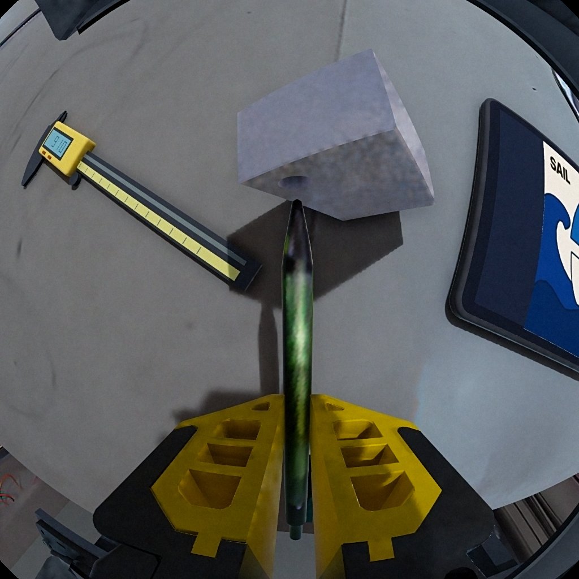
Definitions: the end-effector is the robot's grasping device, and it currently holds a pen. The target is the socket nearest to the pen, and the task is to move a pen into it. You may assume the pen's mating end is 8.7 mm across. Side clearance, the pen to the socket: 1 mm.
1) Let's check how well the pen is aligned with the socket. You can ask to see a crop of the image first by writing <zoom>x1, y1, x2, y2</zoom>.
<zoom>240, 140, 390, 290</zoom>
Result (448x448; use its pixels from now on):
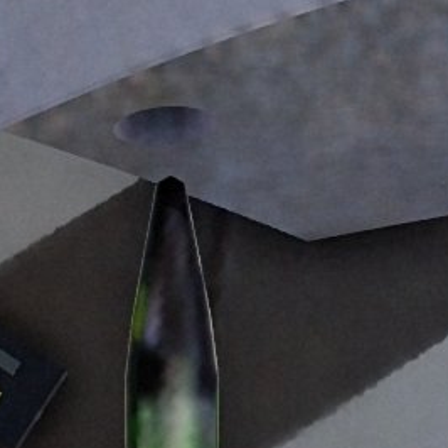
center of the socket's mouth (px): (165, 127)
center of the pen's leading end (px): (170, 174)
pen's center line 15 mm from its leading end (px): (171, 318)
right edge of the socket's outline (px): (217, 123)
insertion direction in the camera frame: [-0.08, -1.00, 0.00]
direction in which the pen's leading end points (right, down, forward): [-0.01, -1.00, -0.09]
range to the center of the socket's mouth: 8.7 cm
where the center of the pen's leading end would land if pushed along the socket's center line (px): (166, 127)
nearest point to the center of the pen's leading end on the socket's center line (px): (169, 173)
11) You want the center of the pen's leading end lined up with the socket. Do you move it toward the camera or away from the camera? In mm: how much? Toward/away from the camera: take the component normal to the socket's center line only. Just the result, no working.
0.3 mm toward
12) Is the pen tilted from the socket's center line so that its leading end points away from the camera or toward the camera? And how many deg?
5° toward
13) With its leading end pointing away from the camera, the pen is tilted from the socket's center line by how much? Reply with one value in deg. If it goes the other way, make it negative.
-5
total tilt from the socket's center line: 6°
